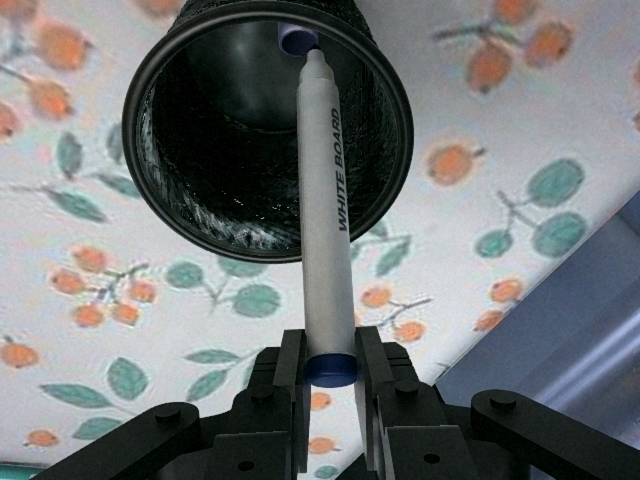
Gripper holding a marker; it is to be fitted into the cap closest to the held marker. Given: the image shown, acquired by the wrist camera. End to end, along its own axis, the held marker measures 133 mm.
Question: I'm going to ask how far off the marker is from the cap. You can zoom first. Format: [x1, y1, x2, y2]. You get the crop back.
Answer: [250, 0, 380, 130]
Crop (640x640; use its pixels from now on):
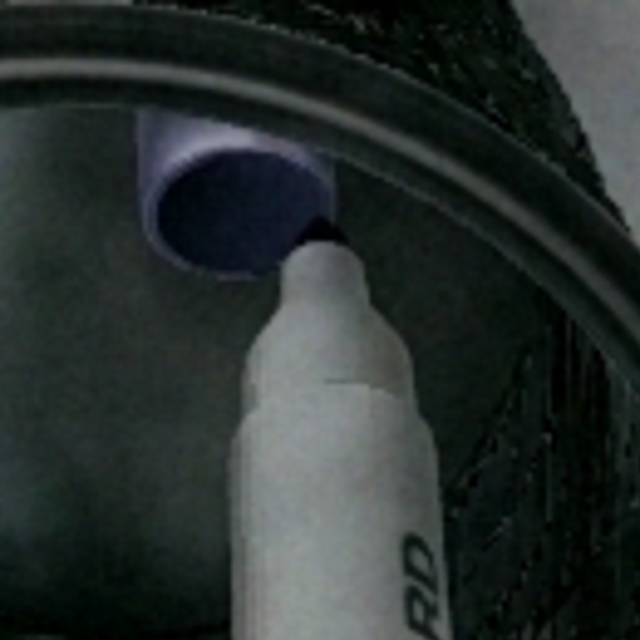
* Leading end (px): (319, 223)
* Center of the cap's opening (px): (239, 216)
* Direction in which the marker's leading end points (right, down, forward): [-0.04, -0.86, 0.51]
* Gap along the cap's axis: 3.8 mm
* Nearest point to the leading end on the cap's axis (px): (242, 254)
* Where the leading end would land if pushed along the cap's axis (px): (316, 185)
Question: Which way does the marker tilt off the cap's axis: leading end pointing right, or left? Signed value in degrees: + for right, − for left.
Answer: +1.2
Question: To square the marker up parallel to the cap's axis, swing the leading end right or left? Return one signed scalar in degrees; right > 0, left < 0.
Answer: -1.2
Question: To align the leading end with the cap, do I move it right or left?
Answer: Left
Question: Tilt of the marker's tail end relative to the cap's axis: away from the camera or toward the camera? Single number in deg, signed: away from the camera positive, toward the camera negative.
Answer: -10.9
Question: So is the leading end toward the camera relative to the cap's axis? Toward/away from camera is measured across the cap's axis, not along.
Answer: Yes
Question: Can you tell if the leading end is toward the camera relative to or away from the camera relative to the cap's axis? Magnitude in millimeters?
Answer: Toward, 2.9 mm
